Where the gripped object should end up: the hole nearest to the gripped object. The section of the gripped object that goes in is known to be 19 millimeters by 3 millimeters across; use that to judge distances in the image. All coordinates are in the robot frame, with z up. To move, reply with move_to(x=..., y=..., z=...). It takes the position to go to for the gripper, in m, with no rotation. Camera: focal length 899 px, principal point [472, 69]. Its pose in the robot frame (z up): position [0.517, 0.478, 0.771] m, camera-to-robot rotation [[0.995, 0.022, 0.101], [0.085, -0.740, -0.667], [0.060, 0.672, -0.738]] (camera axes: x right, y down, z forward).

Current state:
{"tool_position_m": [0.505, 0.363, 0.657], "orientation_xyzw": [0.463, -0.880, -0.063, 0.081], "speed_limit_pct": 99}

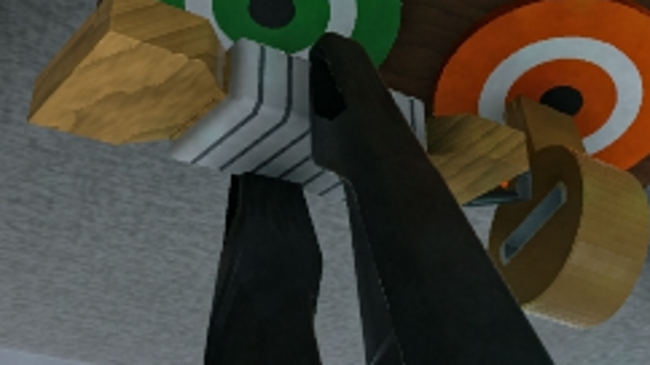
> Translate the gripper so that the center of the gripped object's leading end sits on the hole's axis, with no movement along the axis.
move_to(x=0.504, y=0.360, z=0.661)
